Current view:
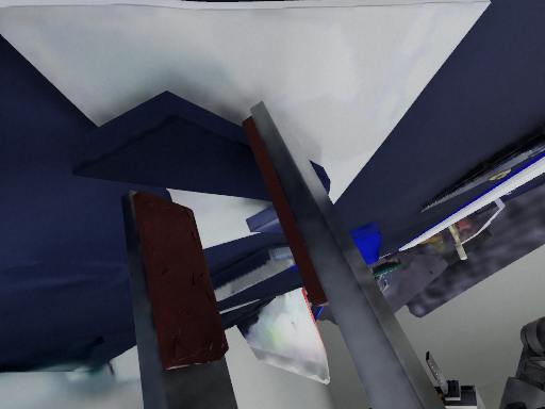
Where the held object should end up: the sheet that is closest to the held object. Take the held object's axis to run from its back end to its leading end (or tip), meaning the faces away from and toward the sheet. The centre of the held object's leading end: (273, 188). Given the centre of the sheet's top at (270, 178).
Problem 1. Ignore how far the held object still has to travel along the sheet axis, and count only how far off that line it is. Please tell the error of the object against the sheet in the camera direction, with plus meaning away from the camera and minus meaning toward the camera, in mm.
-8.0 mm
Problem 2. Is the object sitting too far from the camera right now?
No
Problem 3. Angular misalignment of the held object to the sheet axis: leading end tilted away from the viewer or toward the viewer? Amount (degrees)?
Toward, 1°
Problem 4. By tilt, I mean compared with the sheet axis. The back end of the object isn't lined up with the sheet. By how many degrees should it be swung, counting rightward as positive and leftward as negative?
-3°
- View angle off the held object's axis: 70°
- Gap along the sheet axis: 7.9 mm
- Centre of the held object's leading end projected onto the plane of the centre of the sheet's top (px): (266, 171)
